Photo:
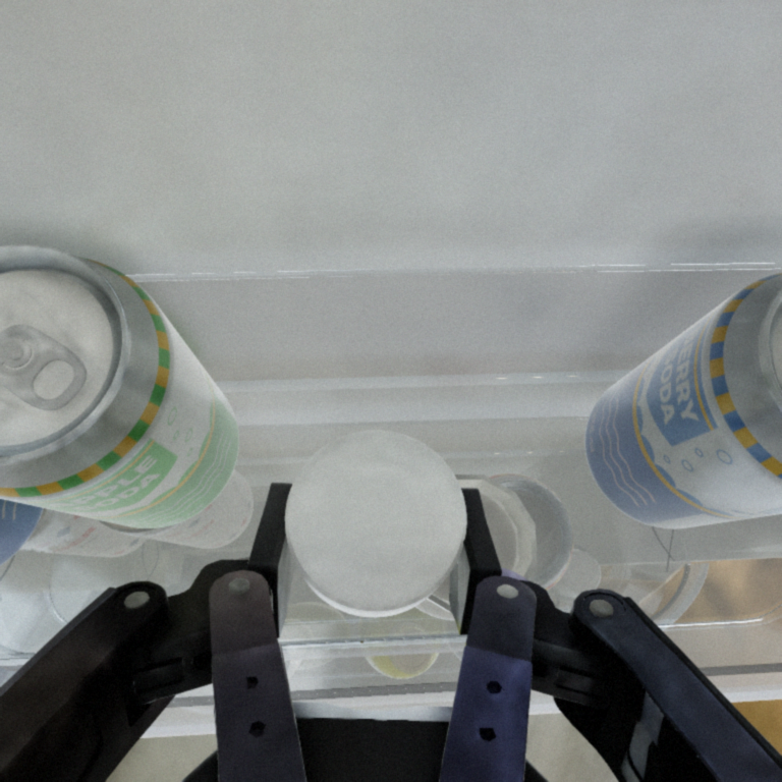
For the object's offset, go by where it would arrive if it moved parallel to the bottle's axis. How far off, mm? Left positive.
26 mm

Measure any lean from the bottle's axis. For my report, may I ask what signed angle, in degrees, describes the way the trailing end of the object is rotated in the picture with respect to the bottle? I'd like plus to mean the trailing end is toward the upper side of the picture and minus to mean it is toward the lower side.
+6°

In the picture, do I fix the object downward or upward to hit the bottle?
Fix it downward in the picture.

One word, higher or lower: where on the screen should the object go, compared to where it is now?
lower
